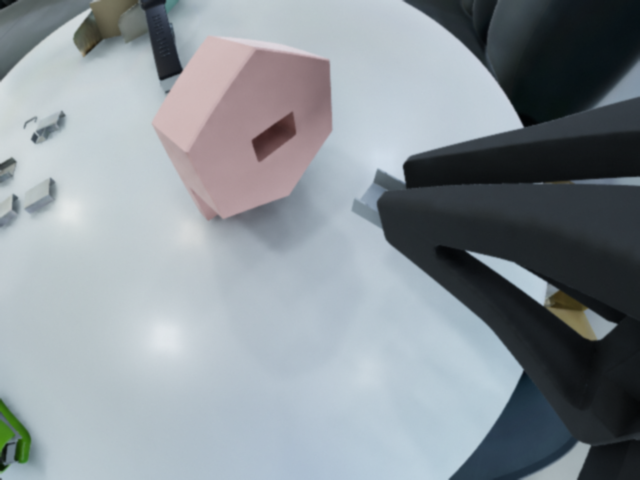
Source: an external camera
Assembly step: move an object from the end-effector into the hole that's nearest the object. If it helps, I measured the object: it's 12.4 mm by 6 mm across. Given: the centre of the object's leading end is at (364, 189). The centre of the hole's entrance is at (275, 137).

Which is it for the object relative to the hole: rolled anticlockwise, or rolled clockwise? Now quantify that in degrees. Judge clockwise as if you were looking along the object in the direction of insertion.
3° clockwise
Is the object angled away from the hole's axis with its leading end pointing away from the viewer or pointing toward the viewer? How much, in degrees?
9° toward
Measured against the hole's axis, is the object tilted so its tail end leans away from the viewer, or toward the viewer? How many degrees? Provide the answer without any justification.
9° away
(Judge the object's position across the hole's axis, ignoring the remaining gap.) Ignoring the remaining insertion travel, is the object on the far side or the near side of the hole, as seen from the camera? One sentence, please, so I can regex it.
It is on the far side.
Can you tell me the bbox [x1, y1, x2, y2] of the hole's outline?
[251, 111, 296, 163]
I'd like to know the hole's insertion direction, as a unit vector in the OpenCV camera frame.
[-0.74, -0.57, 0.36]
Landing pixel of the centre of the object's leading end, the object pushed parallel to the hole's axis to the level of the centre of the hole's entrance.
(286, 141)
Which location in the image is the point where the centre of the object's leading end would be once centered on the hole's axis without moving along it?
(357, 187)
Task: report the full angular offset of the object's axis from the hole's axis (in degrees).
9
